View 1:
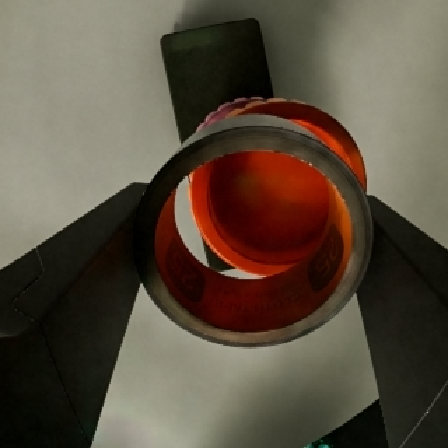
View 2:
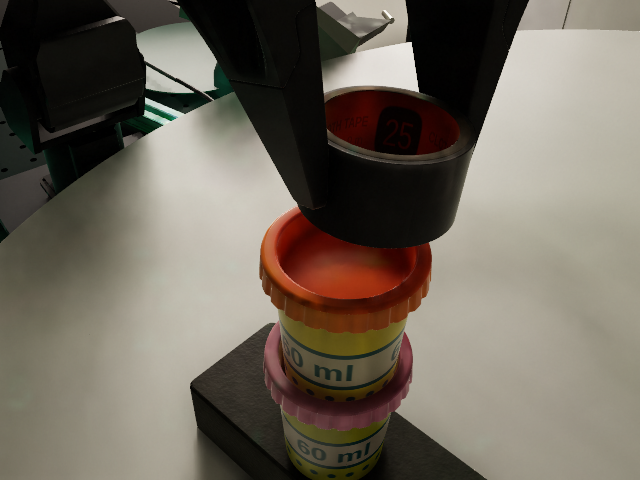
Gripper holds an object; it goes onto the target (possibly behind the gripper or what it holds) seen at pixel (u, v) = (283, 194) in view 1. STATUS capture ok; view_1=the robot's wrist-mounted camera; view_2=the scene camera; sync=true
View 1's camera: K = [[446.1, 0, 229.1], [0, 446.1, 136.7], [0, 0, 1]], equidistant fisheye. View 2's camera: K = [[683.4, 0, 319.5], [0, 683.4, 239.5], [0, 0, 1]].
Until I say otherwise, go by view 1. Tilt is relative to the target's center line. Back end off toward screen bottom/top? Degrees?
Toward screen bottom, 2°
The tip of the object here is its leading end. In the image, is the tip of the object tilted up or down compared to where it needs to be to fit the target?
up
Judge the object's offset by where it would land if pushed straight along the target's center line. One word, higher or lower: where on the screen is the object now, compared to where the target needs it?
lower
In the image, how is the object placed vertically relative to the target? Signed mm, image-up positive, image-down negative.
-1 mm
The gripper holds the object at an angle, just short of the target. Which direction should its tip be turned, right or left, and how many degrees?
Left, 7 degrees
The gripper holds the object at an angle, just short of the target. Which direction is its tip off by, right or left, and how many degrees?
Right, 7 degrees
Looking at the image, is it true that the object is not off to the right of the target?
Yes
